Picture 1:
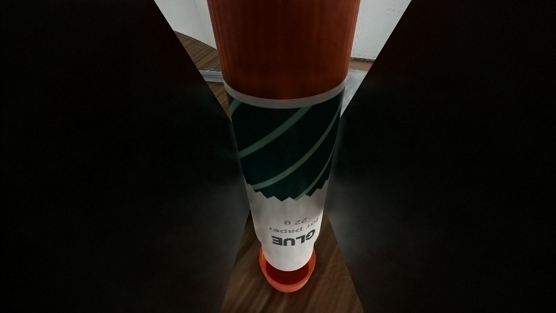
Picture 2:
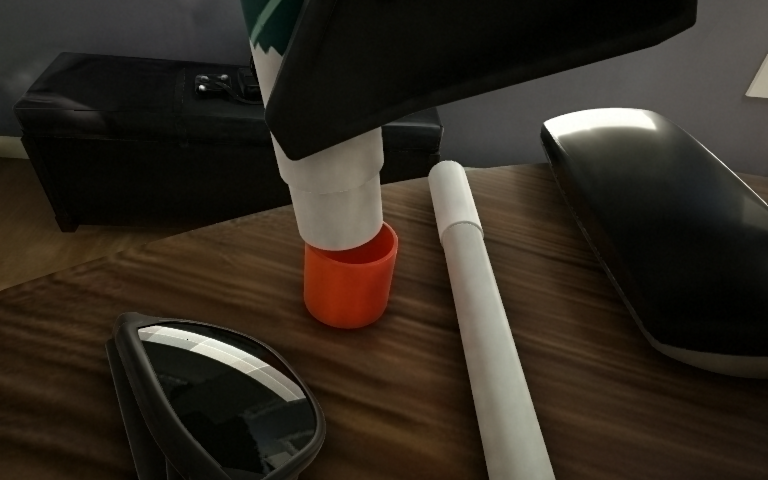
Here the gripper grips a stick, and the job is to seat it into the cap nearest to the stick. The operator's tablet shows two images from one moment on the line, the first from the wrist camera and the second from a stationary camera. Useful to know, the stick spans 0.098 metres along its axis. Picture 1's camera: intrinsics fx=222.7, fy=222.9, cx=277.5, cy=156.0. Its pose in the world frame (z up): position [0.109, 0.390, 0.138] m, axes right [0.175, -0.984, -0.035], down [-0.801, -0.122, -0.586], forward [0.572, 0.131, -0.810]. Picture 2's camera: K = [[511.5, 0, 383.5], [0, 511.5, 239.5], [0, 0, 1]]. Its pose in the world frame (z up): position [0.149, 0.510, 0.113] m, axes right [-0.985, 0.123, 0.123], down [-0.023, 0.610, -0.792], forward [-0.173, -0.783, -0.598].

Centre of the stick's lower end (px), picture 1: (287, 244)
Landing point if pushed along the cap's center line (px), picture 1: (287, 247)
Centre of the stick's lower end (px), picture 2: (340, 222)
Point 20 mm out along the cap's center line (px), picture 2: (358, 176)
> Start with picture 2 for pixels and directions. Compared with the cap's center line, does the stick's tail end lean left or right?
Left
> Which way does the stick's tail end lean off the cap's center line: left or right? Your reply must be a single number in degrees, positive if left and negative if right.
11
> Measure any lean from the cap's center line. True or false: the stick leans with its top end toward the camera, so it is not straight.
True
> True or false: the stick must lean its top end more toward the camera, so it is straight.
False
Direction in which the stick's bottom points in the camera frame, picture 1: [0.04, 0.73, 0.68]
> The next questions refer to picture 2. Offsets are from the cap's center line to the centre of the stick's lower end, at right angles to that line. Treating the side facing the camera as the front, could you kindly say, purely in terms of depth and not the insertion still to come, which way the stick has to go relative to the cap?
Toward the back
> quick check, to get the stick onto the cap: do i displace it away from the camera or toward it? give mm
away from the camera, 0.9 mm
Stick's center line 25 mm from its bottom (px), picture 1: (286, 214)
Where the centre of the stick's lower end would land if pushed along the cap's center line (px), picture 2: (339, 237)
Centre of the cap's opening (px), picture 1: (287, 255)
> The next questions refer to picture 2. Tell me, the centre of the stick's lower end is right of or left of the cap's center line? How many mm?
3.6 mm left
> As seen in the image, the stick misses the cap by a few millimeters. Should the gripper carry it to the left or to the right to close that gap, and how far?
To the right, 3.6 mm
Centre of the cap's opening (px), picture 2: (352, 236)
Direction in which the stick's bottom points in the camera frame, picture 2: [0.06, 0.76, 0.65]
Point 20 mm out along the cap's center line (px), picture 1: (287, 244)
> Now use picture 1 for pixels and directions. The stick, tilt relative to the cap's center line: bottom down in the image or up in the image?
Down
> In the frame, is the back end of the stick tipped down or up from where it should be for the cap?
up
